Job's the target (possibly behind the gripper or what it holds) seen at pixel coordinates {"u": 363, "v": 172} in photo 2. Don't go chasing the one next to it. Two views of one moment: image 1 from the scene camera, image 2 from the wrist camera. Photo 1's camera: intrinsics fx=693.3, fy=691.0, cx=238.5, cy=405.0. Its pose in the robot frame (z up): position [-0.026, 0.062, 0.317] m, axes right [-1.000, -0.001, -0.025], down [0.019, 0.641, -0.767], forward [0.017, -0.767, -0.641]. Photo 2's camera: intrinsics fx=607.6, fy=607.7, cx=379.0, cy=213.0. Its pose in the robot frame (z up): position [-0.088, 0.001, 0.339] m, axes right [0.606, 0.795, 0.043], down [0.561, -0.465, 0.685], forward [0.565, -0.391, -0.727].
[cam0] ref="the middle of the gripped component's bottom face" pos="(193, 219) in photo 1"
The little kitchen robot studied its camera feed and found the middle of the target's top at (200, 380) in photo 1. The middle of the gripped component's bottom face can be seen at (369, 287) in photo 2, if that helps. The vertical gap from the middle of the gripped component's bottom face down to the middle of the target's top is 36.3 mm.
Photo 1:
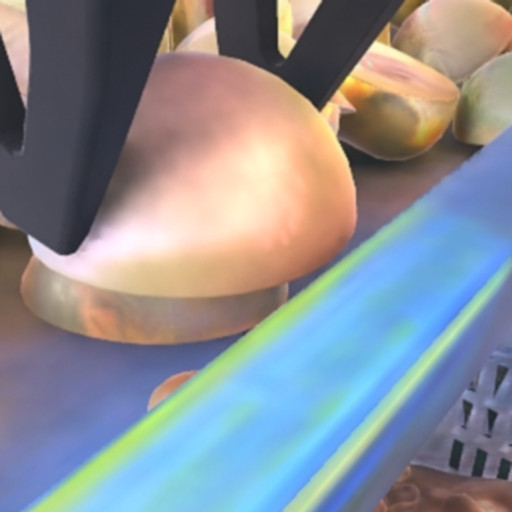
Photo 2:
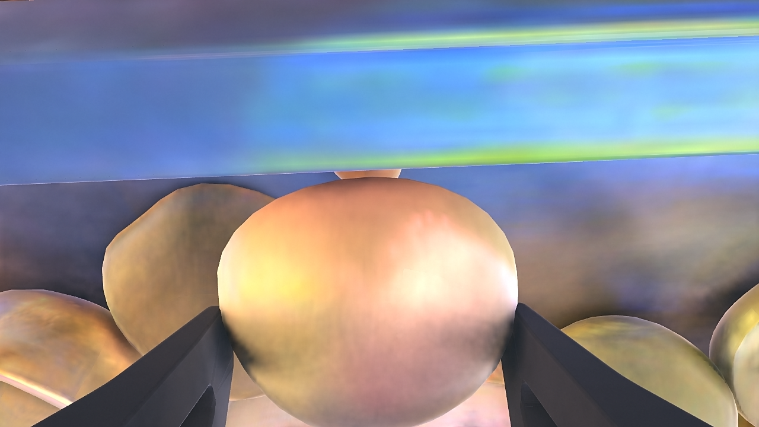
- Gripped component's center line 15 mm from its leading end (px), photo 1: (187, 130)
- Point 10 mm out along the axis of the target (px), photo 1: (197, 340)
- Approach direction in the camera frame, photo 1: [0.02, 0.77, 0.64]
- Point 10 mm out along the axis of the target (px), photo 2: (364, 200)
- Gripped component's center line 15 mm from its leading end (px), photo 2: (371, 356)
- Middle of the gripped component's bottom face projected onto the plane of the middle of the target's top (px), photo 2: (364, 167)
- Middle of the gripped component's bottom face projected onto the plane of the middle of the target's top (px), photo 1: (205, 383)
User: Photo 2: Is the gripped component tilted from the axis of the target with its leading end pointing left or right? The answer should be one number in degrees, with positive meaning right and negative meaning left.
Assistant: 1
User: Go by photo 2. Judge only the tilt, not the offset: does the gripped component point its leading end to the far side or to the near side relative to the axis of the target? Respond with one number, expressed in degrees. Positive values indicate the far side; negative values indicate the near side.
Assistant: -1
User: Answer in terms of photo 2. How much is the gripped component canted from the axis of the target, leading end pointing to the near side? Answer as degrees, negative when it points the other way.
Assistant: 1
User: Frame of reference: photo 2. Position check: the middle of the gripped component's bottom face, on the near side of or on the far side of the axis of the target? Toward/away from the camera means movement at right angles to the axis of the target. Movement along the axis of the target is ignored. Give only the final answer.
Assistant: Near side
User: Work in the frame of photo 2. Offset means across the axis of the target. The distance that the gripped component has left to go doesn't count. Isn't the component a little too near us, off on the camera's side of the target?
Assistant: Yes
